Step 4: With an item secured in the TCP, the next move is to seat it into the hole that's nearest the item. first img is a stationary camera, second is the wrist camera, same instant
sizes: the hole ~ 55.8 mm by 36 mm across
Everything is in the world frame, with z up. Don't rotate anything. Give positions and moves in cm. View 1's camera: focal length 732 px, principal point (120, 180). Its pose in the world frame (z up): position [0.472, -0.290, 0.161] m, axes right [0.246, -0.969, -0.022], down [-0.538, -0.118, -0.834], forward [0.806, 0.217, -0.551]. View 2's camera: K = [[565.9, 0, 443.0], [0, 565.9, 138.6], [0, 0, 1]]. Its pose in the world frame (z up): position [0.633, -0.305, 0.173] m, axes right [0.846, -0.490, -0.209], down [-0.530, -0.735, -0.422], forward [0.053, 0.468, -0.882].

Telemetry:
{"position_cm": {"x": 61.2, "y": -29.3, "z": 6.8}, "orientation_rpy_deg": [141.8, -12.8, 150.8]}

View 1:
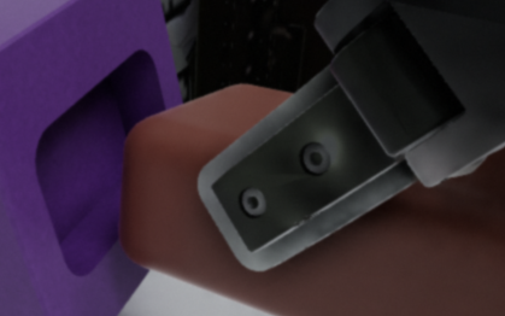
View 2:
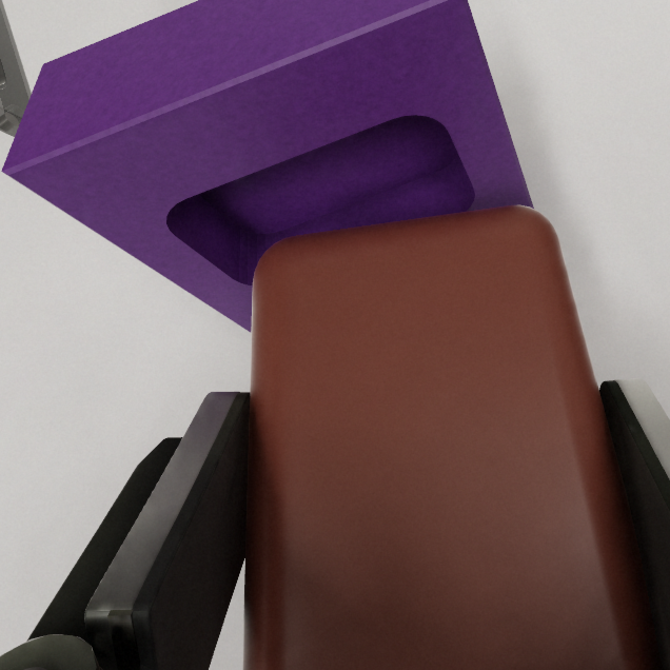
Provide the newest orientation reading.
[141.8, -12.8, 150.8]
